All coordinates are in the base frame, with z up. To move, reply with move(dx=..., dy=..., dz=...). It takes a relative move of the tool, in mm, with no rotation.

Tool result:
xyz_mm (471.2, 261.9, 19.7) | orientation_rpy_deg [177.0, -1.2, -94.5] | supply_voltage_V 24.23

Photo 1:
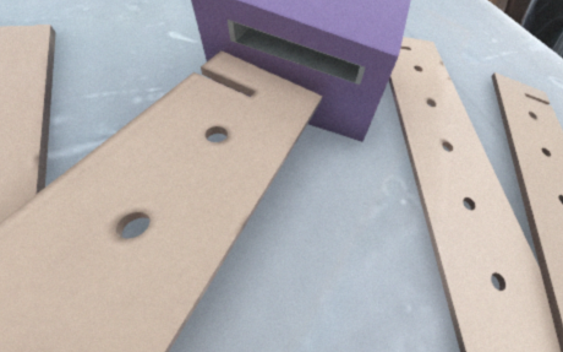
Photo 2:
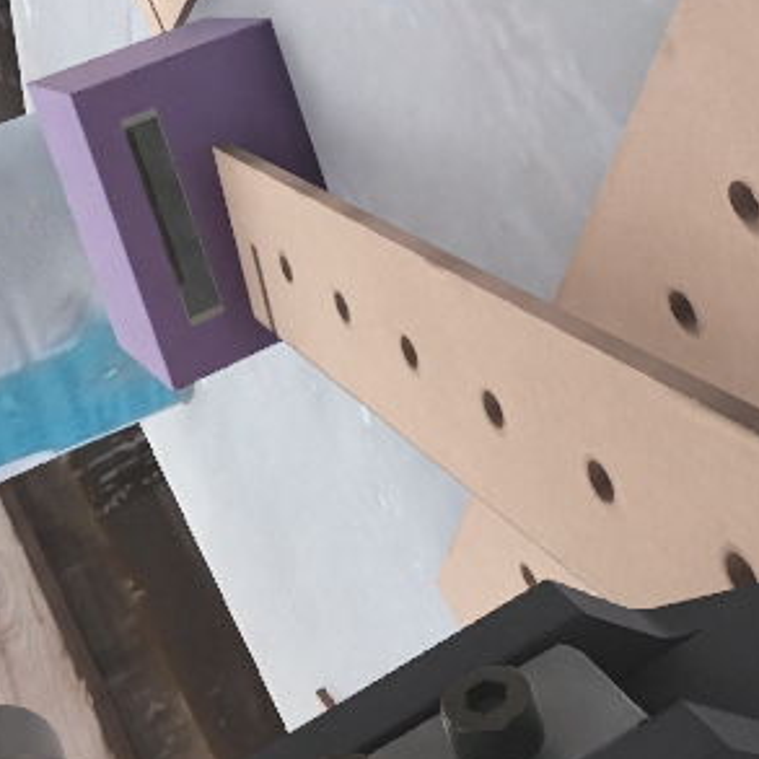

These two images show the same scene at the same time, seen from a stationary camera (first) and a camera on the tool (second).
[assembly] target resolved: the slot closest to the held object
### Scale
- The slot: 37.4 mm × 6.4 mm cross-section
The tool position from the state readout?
(471.2, 261.9, 19.7)
